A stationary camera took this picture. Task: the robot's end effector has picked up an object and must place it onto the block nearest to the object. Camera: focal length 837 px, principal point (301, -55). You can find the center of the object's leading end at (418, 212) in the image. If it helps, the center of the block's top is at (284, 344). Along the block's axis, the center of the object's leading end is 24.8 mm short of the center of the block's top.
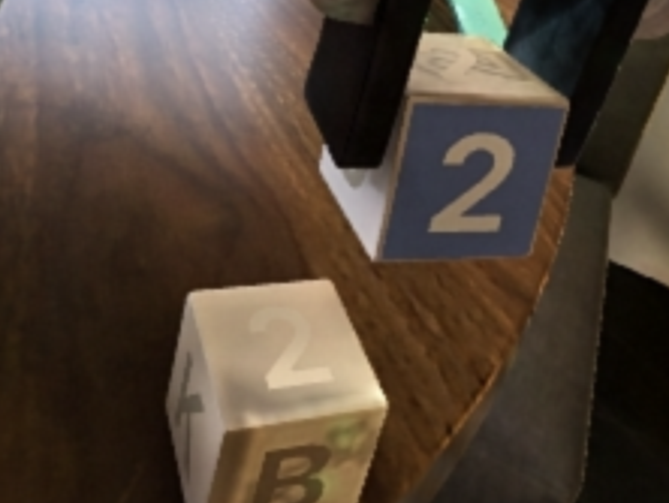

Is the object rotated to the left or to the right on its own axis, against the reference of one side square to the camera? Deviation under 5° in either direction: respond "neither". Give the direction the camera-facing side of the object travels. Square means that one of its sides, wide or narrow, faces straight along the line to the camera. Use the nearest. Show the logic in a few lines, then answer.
Across its bottom, its midline runs from (341, 214) to (490, 211)
Square to the camera, that would run from (338, 190) to (500, 235)
So it's rolled about 31° to the right
=> Right

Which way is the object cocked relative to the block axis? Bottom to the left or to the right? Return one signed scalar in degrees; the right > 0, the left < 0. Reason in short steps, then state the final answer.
Bottom at (418, 212)
20 mm back along its center line: (440, 111)
If it were straight, that would be at (447, 119)
The difference has a component of 8.1 px to the left
At about 5.91 px/mm, that's 8.1 / 5.91 = 1.4 mm
Its rear end leans asin(1.4 / 20) = 4° that way, so its bottom points to the right
=> 4

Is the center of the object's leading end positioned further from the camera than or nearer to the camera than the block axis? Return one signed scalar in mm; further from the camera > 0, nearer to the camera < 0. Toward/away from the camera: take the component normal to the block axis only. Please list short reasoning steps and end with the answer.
Bottom at (418, 212), block at (284, 344)
Gap along the axis ≈ 24.8 mm
Pushed straight on, it lands at (385, 317)
Its miss has a component of 60.2 px further from the camera
Scale that way ≈ 4.1 px/mm
Offset = 60.2 / 4.1 = 14.7 mm
=> 14.7

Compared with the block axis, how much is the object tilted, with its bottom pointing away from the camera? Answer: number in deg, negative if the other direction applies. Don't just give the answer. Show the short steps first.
If it were straight, the object would be seen about 54° from end-on
It's seen about 61° from end-on
Its rear end leans 61 - 54 = 7° further from the camera, so its bottom points nearer to the camera
=> -7

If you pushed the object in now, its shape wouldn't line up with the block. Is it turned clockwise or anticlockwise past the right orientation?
It's turned clockwise past it.
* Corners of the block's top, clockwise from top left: (186, 288), (331, 275), (392, 405), (223, 432)
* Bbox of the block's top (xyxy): [186, 275, 392, 432]
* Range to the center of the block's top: 16.5 cm
